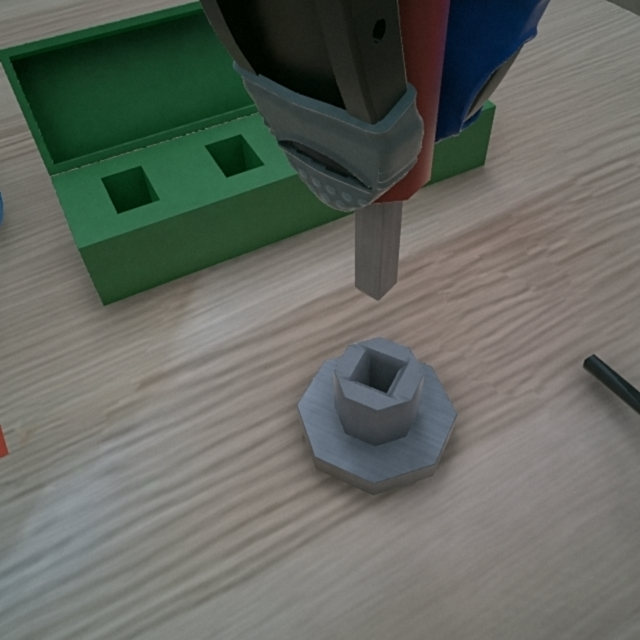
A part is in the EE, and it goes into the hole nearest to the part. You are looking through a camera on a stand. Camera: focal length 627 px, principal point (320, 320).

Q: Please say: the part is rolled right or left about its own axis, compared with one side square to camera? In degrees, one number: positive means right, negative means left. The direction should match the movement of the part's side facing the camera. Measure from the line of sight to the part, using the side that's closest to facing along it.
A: -35

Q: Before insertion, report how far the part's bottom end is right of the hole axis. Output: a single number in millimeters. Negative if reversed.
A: -2

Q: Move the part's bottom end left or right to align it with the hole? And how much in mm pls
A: 2 mm right

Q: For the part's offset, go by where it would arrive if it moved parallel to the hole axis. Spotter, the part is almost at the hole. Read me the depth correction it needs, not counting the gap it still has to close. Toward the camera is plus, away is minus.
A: +1 mm

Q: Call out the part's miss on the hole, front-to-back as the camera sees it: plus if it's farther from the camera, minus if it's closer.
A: +1 mm

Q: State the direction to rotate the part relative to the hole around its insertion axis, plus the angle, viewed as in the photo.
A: counterclockwise, 12°

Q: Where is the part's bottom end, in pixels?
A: (375, 289)

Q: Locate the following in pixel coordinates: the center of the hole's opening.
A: (378, 371)

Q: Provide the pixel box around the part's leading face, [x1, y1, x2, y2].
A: [355, 274, 396, 304]

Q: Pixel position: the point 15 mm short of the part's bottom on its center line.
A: (377, 244)

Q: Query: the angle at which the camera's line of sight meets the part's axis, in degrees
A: 43

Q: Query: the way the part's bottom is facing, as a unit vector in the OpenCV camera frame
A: [0.04, 0.64, 0.76]

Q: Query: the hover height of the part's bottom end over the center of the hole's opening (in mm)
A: 33

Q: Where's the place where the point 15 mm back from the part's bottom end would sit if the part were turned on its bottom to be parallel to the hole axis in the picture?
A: (377, 244)

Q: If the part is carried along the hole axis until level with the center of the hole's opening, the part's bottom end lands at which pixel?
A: (371, 368)
